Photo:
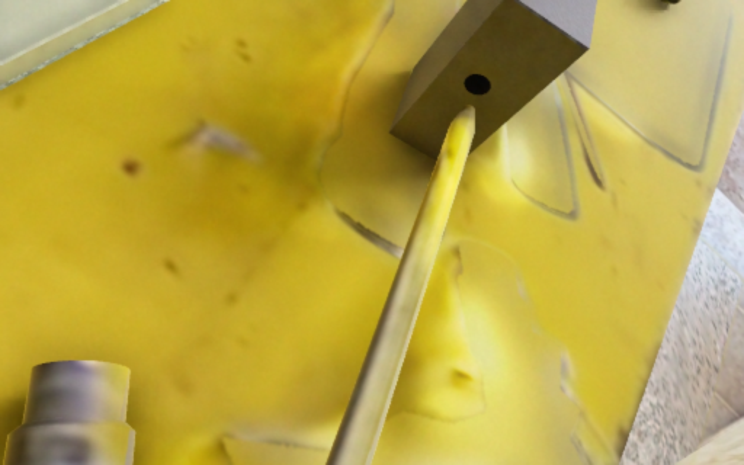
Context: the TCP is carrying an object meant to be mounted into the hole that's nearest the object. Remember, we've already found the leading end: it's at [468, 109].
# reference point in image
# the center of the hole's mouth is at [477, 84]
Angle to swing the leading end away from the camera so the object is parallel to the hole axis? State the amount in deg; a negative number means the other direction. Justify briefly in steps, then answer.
If it were straight, the object would be seen about 44° from end-on
It's seen about 34° from end-on
Its tail end leans 44 - 34 = 10° towards the camera, so its leading end points away from the camera
Answer: -10
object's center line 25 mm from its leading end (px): [452, 156]
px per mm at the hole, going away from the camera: 2.3
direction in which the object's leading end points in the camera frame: [0.30, -0.69, 0.66]
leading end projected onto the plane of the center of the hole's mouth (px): [476, 83]
